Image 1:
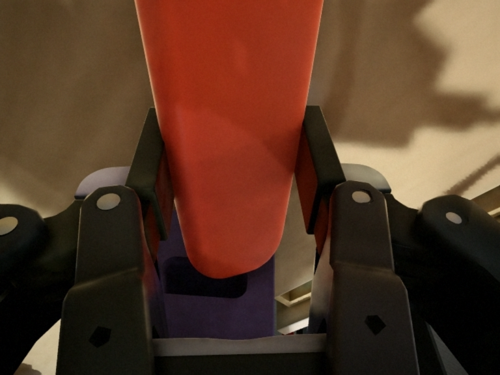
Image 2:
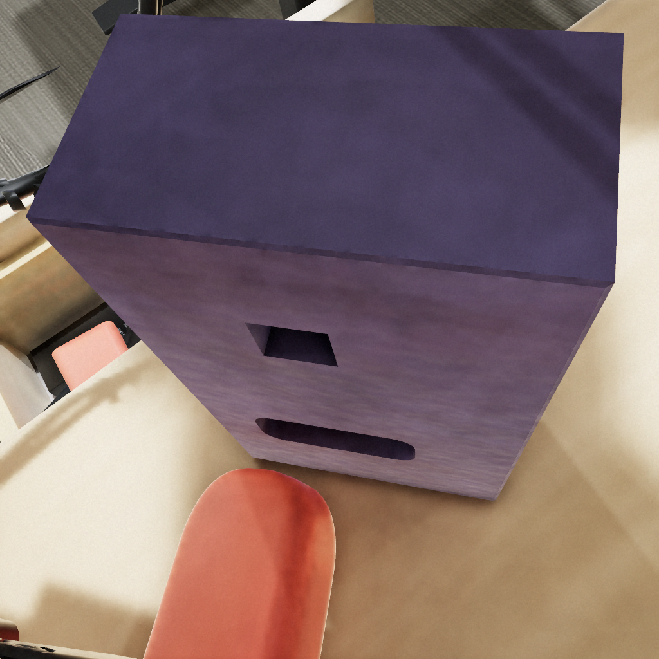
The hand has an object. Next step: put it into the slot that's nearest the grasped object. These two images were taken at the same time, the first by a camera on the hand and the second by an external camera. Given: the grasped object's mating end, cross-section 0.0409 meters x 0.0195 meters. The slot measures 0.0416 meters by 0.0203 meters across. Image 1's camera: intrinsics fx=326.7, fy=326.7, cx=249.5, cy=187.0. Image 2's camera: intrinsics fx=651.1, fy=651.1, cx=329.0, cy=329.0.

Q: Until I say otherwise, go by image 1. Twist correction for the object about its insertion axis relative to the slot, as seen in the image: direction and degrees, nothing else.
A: clockwise 23°

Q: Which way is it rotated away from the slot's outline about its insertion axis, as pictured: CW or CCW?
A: CCW

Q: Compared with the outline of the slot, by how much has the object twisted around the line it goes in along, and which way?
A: Anticlockwise, 23°.

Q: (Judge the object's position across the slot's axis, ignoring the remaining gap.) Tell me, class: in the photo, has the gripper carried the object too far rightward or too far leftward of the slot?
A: It has carried it too far rightward.

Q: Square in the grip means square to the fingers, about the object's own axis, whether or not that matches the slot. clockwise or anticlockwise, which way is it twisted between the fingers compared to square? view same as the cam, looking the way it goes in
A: anticlockwise

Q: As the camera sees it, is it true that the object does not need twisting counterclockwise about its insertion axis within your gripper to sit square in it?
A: Yes
